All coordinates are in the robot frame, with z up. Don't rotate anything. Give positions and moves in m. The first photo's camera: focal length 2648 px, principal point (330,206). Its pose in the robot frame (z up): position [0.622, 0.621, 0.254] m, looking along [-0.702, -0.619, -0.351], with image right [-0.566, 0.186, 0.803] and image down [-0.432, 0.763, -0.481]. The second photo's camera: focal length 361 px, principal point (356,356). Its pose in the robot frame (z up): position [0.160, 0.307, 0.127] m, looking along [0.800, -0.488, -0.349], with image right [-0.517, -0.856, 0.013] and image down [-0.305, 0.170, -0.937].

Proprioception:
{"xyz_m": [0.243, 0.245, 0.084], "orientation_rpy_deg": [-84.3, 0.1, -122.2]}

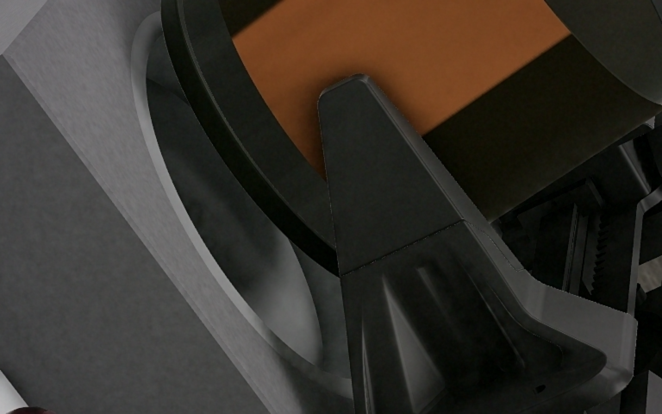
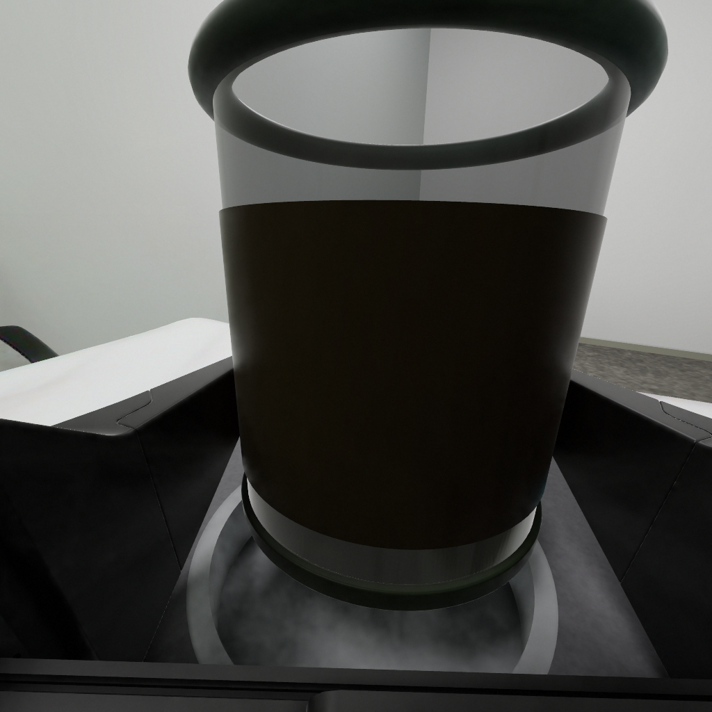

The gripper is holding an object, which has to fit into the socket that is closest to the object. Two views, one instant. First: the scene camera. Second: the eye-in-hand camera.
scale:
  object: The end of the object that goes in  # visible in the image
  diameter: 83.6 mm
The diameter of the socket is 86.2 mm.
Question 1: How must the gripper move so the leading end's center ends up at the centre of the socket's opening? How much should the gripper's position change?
[-0.006, 0.010, -0.011]

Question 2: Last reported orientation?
[-84.3, 0.1, -122.2]
